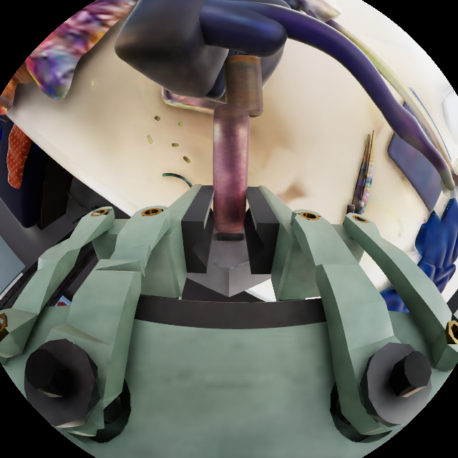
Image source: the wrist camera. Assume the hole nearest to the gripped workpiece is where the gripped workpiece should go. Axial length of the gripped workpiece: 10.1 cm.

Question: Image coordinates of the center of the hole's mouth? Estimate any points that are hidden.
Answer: (229, 236)
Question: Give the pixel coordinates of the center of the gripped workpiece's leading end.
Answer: (230, 231)
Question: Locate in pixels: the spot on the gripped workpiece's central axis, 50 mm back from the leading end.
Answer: (231, 145)
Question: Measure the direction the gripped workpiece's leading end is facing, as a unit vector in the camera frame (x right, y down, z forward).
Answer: [-0.01, 0.89, 0.46]
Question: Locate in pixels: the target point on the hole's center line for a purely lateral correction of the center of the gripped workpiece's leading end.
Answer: (229, 228)
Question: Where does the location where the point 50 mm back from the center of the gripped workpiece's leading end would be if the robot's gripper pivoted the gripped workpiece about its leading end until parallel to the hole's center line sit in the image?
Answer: (230, 145)
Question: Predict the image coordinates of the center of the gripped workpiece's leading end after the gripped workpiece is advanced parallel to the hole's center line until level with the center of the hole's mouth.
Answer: (229, 240)
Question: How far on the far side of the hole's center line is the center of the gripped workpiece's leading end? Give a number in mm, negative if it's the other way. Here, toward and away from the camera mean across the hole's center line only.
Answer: -5
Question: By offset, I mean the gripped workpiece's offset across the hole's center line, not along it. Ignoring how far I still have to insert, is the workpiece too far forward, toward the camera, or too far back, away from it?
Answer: It's too far forward.
